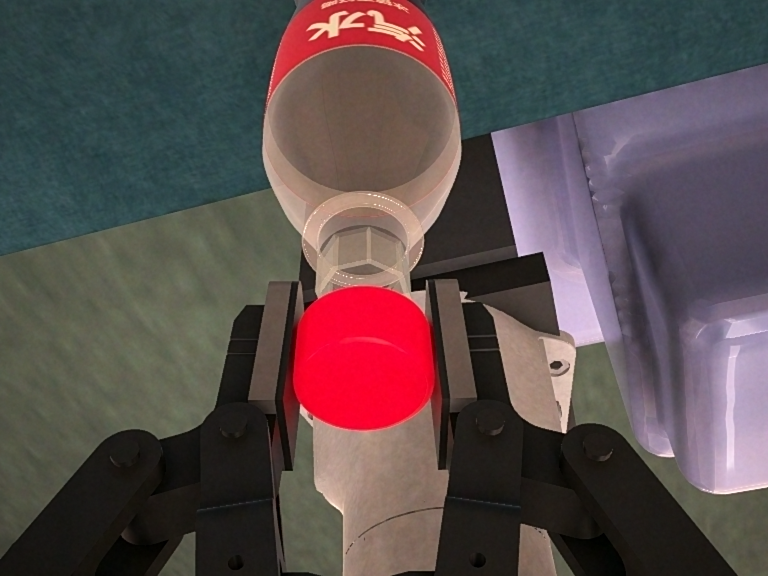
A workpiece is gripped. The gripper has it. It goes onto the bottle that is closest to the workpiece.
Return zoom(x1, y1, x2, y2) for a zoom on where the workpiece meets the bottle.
zoom(200, 120, 560, 480)
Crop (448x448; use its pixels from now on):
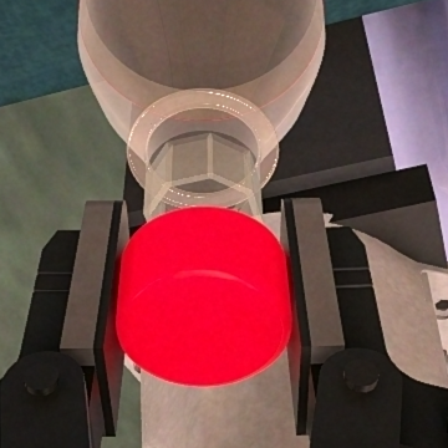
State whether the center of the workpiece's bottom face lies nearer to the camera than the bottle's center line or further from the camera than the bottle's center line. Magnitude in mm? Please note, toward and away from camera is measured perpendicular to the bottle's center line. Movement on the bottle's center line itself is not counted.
9 mm nearer
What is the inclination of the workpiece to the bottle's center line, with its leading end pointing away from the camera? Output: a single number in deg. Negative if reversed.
0
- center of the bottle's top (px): (203, 218)
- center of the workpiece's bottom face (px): (203, 264)
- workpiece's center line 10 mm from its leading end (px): (203, 305)
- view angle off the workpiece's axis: 44°
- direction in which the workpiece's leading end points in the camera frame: [-0.02, -0.66, 0.75]
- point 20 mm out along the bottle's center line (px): (203, 290)
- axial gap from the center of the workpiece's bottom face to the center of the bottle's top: 22 mm
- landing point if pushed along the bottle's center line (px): (203, 183)
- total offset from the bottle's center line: 9 mm
